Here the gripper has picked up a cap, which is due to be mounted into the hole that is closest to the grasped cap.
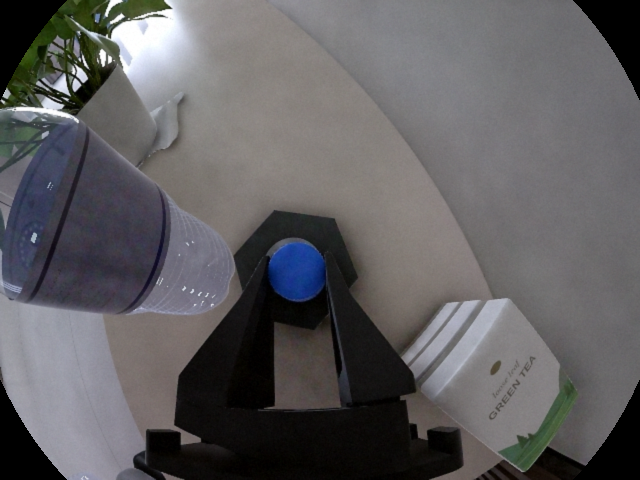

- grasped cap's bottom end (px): (298, 274)
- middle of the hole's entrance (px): (292, 266)
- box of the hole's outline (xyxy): [268, 243, 316, 291]
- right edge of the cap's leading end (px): (326, 274)
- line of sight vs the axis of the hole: 14°
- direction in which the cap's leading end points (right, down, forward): [0.01, 0.29, 0.96]

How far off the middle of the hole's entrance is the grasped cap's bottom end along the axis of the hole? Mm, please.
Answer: Can't tell exactly from nearly end-on: probably 7 to 23 mm. A side view would help.
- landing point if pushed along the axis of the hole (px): (303, 278)

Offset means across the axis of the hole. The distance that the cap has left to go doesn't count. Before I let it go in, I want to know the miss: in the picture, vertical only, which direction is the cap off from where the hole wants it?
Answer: Down

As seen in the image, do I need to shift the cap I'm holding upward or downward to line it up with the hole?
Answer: upward

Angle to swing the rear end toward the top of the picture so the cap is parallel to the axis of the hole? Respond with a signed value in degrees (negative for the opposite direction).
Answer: -1

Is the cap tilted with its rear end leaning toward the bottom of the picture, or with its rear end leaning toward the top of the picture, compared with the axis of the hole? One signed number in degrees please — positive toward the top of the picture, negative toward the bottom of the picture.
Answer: 1
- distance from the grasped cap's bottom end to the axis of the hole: 10.1 mm
